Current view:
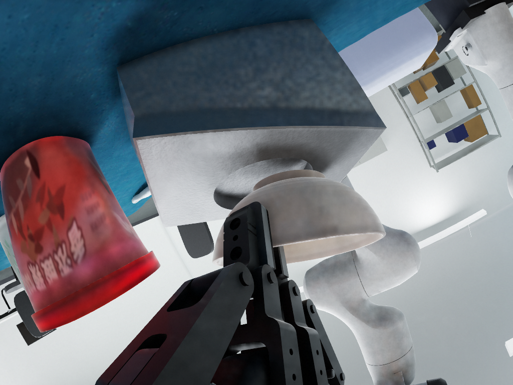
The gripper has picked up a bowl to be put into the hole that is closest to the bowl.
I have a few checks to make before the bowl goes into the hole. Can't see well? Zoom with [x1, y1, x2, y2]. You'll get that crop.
[160, 60, 430, 330]
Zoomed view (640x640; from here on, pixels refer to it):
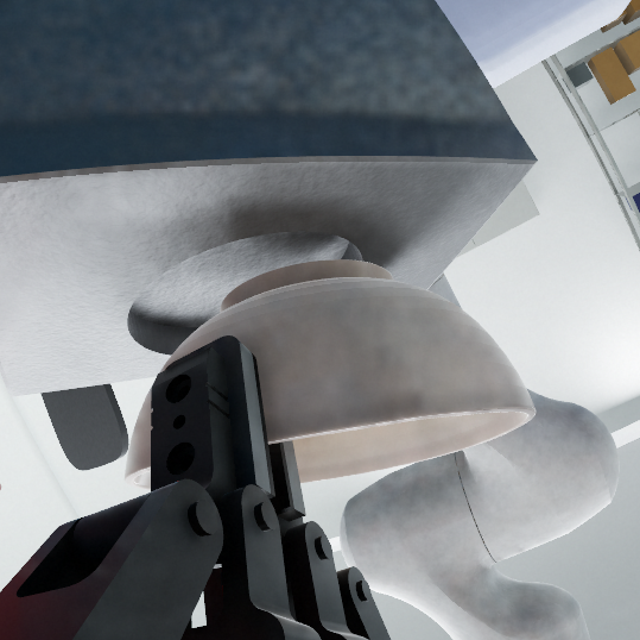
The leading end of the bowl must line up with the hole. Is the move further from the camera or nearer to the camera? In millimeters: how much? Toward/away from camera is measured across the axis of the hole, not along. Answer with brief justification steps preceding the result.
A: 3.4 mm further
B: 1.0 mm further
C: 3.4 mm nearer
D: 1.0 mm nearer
Leading end at [307, 299], hole at [247, 302]
Gap along the axis ≈ 7.0 mm
Pushed straight in, it lands at [300, 280]
Its miss has a component of 4.6 px nearer to the camera
Scale that way ≈ 1.36 px/mm
Offset = 4.6 / 1.36 = 3.4 mm
=> A
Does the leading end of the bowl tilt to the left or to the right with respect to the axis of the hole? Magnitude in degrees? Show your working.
Leading end at [307, 299]
50 mm back along its center line: [332, 454]
If it were straight, that would be at [356, 447]
The difference has a component of 25.3 px to the left
At about 3.4 px/mm, that's 25.3 / 3.4 = 7.4 mm
Its back end leans asin(7.4 / 50) = 9° that way, so its leading end points to the right
=> 9° right
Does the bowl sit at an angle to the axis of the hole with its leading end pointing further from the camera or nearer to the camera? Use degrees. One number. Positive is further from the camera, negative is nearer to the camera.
-3
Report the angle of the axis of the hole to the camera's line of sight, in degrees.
64
